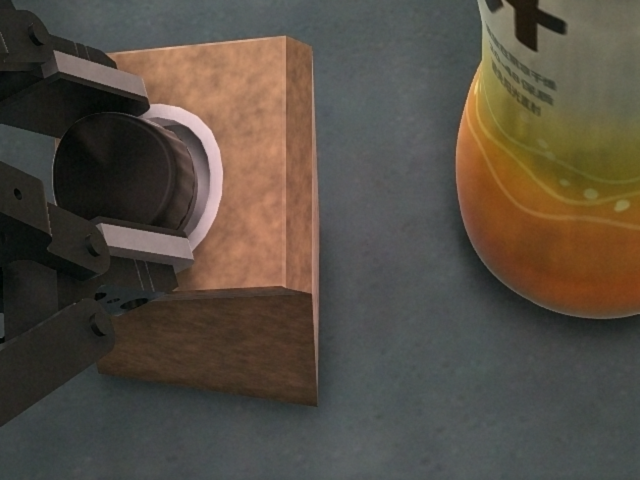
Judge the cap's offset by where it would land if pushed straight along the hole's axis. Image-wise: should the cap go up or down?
Up

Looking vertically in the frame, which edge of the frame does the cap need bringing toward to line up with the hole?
The top edge

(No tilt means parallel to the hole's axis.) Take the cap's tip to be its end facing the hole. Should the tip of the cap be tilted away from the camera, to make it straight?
No

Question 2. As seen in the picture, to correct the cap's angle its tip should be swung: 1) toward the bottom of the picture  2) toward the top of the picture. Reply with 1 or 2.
2
